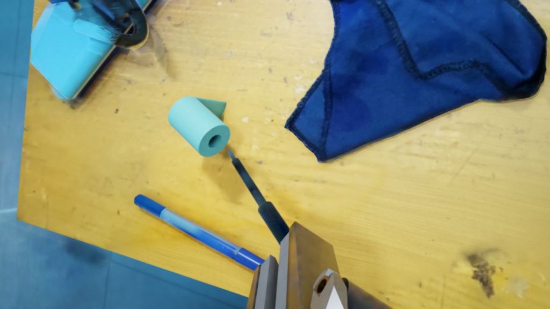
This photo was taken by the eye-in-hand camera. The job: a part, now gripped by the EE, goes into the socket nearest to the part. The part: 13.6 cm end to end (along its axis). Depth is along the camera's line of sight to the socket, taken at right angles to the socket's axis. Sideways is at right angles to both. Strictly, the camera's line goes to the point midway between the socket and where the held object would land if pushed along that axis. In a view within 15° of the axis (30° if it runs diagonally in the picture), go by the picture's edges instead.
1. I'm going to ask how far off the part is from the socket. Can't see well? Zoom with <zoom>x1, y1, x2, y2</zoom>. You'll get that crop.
<zoom>170, 90, 270, 190</zoom>
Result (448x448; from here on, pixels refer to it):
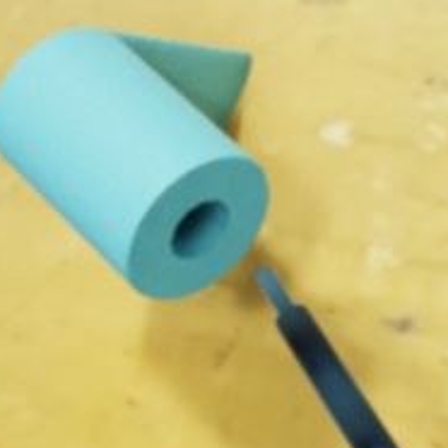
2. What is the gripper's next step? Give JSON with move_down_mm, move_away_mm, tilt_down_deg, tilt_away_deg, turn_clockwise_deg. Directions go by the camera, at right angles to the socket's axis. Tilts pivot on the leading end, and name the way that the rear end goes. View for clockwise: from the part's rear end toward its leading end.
{"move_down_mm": 1.5, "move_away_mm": 1.3, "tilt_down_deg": -10, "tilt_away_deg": 11, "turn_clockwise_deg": 0}
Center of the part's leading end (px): (264, 274)
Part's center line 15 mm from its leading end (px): (312, 347)
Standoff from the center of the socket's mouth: 13.1 mm
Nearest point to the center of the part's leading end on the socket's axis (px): (260, 286)
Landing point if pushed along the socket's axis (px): (203, 218)
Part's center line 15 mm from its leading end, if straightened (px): (336, 343)
